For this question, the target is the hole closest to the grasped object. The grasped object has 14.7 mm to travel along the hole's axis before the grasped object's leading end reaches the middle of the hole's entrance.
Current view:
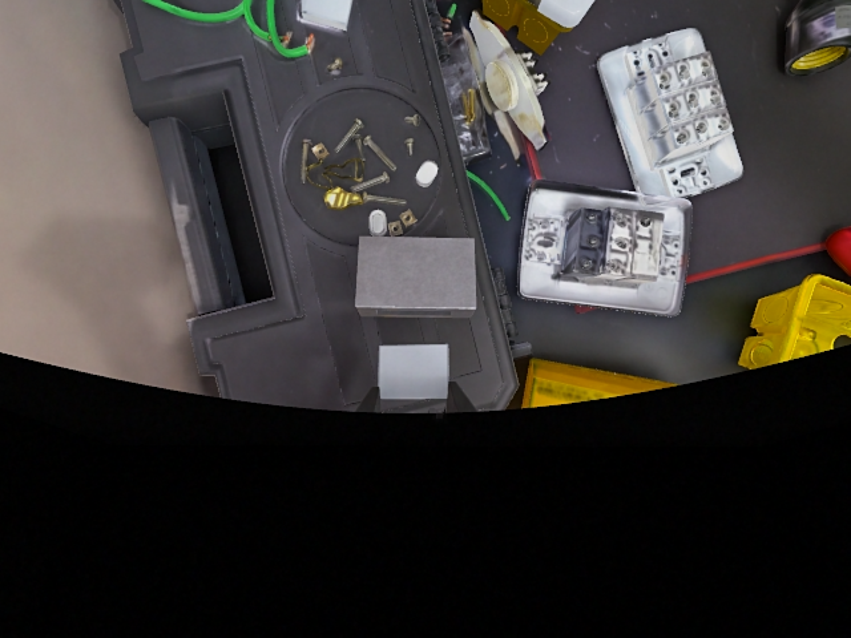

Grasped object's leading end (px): (413, 345)
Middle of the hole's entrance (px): (414, 312)
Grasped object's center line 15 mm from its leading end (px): (413, 383)
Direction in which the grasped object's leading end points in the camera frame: [0.00, -0.96, 0.26]
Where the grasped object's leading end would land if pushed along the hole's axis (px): (414, 309)
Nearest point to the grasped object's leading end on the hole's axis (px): (413, 347)
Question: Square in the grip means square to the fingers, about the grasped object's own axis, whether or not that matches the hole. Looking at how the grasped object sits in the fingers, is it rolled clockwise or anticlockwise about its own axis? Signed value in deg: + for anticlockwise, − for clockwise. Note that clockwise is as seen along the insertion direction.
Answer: 8
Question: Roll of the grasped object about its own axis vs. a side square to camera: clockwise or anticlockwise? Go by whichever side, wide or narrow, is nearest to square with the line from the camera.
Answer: Anticlockwise
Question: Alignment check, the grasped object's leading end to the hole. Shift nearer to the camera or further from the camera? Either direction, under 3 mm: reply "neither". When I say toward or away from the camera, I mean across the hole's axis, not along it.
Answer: Further
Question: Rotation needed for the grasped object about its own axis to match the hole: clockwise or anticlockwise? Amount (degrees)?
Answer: 7 degrees clockwise
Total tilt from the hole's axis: 1 degree
